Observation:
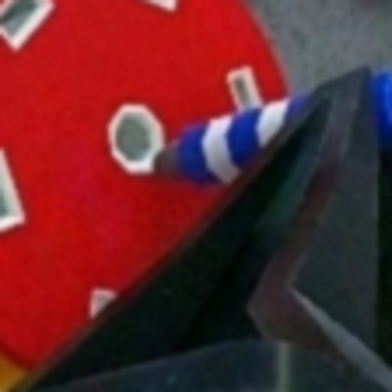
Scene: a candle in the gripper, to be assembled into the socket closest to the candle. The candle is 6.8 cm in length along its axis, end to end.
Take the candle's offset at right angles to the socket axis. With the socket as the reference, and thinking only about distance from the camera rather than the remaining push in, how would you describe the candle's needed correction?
Further from the camera

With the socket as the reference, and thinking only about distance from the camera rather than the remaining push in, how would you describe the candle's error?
Closer to the camera than the target

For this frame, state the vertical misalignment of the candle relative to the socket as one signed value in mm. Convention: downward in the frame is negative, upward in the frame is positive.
-6.6 mm

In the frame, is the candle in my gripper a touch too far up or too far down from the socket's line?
down

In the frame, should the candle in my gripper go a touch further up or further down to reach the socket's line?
up
